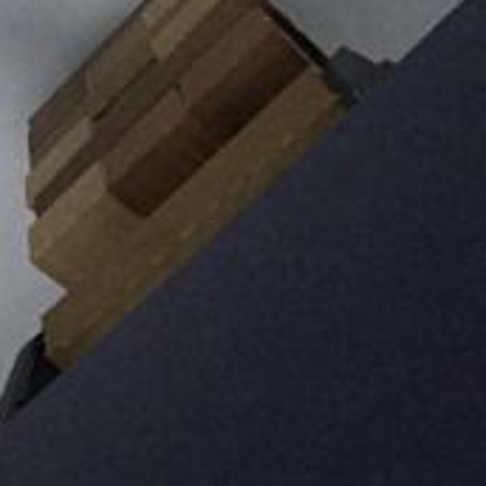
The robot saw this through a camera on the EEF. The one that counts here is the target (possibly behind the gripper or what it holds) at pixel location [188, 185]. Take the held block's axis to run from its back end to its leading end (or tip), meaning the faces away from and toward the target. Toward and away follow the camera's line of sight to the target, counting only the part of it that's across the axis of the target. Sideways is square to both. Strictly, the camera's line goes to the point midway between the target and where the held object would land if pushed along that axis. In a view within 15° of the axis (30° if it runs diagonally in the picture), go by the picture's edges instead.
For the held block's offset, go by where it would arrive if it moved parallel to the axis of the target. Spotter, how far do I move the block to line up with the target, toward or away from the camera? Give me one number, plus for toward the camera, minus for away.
+1.6 mm

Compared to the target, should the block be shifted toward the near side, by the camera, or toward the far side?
Toward the near side, 1.6 mm.
